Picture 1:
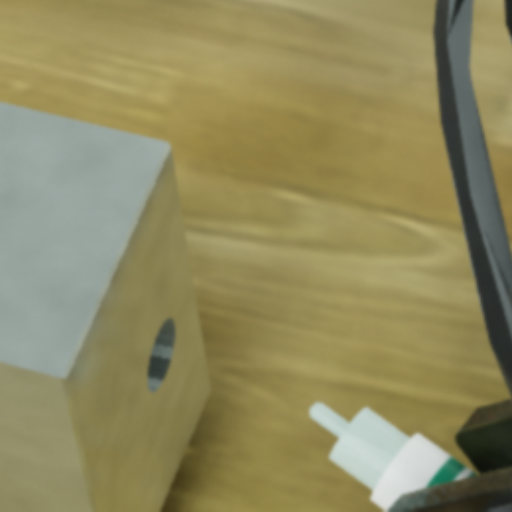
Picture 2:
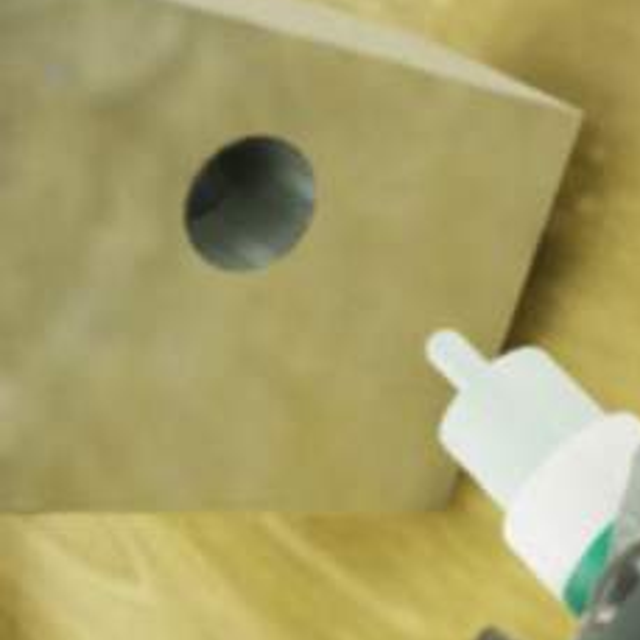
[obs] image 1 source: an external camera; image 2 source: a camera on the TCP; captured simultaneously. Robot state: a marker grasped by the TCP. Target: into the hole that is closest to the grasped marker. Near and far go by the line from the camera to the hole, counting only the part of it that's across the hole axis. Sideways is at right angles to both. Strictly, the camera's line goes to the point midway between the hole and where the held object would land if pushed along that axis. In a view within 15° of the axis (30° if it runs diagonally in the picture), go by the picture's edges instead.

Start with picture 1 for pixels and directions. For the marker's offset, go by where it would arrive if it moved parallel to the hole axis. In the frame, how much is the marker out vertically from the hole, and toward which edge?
2 mm, toward the bottom edge

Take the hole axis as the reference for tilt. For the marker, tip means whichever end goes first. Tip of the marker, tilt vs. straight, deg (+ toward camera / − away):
3°

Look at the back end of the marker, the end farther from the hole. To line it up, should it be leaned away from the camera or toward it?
Toward it

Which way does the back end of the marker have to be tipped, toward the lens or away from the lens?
Toward the lens

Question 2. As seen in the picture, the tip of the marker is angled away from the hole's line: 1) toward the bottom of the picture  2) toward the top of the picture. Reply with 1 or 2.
2

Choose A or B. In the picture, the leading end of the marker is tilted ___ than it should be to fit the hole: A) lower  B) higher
B

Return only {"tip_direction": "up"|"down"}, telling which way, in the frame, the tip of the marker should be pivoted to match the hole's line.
{"tip_direction": "down"}

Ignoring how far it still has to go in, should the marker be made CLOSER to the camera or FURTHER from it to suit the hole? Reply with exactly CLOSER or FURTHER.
CLOSER
